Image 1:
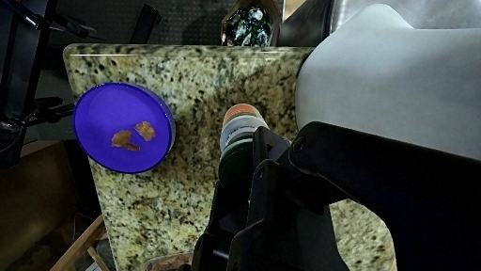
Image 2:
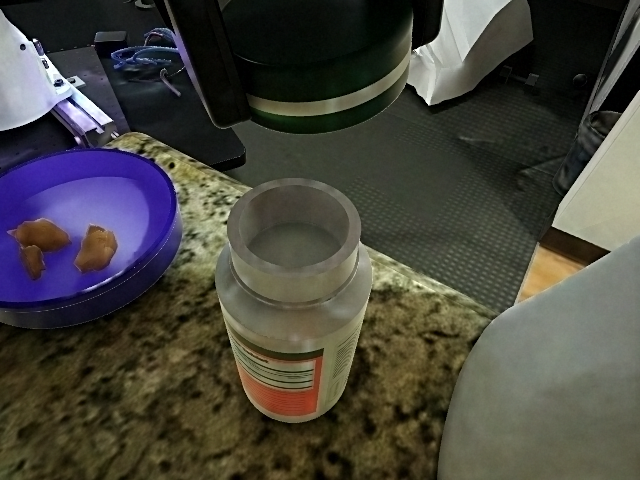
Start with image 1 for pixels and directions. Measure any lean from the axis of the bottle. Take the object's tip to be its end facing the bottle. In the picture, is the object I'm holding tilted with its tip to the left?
No

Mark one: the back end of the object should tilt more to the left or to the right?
right

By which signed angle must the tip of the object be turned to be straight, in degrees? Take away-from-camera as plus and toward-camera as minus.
+9.5°

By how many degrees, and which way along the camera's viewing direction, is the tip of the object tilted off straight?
9.5° toward the camera

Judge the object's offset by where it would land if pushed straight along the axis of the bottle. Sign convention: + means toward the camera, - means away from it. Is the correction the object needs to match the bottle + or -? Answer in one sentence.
The correction is -.

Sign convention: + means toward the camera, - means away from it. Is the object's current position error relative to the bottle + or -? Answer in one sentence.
The error is +.

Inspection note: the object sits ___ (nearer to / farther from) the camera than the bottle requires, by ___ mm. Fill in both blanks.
Nearer to, 10.5 mm
